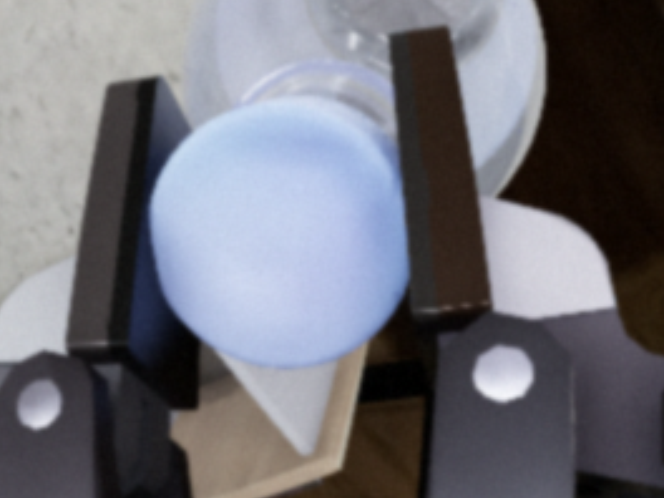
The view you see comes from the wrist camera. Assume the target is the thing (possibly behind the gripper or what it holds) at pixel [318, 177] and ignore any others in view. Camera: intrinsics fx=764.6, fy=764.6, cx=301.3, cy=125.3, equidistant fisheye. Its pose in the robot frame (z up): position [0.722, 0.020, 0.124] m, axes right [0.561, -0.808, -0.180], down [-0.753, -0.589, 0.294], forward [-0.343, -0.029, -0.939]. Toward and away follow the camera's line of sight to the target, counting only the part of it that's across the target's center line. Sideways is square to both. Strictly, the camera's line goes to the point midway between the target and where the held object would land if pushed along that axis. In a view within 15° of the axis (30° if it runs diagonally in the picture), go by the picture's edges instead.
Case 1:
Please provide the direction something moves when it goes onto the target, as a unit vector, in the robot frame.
[0.00, 0.00, -1.00]
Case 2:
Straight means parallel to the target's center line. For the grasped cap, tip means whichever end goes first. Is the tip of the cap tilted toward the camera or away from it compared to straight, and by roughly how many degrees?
Away from the camera, 13°
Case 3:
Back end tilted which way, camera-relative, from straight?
Toward the camera.
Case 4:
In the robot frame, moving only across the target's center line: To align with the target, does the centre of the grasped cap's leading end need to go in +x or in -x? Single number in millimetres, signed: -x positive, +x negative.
-2.9
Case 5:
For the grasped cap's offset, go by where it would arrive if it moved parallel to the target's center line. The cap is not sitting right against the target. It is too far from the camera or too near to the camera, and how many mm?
Too far from the camera, by 2.9 mm.
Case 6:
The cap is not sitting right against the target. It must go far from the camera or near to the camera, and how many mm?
Near to the camera, by 2.9 mm.
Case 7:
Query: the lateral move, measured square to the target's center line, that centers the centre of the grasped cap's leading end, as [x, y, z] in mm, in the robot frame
[2.9, 0.5, 0.0]
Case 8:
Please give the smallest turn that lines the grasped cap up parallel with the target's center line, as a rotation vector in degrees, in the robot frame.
[7, -12, 0]
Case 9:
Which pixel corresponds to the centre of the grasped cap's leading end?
(300, 212)
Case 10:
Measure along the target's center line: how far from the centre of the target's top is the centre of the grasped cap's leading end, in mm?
6.0 mm
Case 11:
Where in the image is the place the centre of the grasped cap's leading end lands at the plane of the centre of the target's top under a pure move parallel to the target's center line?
(308, 194)
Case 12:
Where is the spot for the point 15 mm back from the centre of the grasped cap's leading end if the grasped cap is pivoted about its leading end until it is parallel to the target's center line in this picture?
(276, 264)
